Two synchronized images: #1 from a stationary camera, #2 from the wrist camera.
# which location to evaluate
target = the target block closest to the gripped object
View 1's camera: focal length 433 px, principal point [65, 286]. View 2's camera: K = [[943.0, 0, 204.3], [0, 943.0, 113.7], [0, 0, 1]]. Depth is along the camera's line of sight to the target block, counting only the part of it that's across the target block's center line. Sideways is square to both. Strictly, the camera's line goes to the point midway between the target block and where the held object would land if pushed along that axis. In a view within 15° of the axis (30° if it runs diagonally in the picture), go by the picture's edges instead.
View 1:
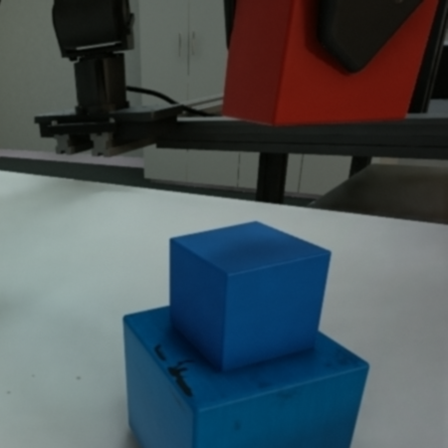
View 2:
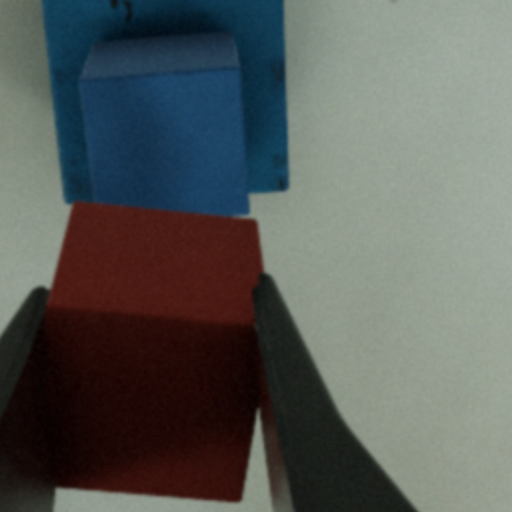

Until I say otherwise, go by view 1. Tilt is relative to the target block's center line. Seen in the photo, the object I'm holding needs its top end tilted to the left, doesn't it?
Yes

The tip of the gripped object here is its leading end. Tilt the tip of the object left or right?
Right

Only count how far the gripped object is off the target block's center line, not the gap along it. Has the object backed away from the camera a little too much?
Yes

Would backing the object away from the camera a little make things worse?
Yes

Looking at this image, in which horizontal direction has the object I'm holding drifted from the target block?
To the right.

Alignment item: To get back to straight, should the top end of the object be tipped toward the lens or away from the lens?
The top end should be tipped 2° toward the lens.

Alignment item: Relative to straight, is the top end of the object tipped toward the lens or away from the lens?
The top end is tipped 2° away from the lens.

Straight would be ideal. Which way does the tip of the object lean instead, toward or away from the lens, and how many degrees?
Toward the lens, 2°
